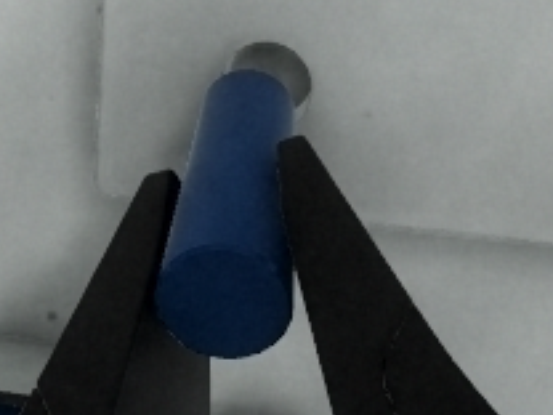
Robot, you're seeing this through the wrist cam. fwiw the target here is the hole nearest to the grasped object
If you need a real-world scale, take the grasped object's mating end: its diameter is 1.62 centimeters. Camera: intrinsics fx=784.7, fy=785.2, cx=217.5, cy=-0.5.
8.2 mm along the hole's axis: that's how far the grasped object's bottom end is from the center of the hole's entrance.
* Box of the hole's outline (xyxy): [220, 42, 311, 131]

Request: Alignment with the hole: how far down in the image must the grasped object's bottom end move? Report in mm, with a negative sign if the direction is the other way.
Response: -3

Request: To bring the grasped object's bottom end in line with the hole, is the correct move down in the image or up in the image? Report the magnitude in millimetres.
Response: Up, 3 mm
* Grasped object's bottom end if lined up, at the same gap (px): [261, 95]

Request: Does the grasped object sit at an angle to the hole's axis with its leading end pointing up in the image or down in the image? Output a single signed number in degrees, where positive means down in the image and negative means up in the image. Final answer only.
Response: -14
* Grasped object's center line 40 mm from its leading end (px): [228, 251]
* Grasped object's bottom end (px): [248, 110]
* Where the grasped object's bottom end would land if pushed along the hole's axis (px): [253, 101]

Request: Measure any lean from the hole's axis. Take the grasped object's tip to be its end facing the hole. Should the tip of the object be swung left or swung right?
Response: It should be swung right.

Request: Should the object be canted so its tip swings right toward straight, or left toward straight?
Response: Right
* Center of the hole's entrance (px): [265, 87]
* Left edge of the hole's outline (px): [220, 86]
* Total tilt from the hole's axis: 15°
